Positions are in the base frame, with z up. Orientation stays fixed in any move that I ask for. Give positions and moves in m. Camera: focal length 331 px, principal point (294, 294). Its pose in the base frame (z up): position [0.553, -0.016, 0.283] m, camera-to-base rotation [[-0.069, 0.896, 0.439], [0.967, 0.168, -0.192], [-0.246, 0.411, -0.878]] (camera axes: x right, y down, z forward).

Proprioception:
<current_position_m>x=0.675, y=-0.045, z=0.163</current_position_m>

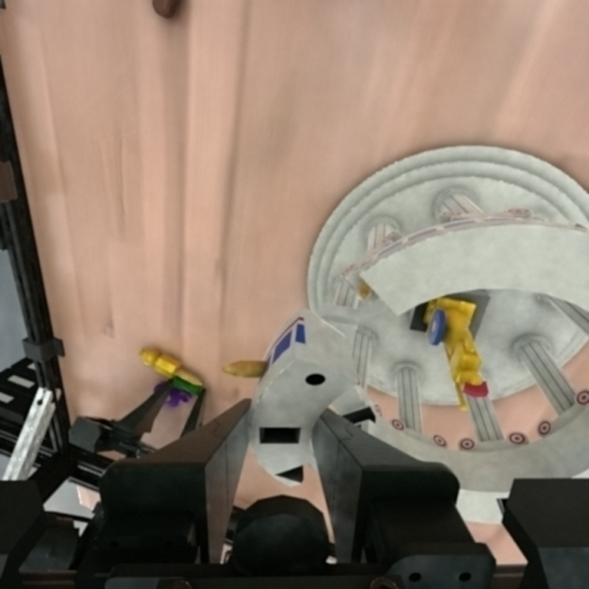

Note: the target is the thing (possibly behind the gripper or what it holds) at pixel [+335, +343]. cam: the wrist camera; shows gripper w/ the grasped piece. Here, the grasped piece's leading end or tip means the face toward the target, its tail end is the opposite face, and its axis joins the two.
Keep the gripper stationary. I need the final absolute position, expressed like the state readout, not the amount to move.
x=0.675, y=-0.045, z=0.163

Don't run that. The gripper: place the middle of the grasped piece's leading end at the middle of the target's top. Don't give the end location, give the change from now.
x=-0.001, y=0.014, z=-0.044
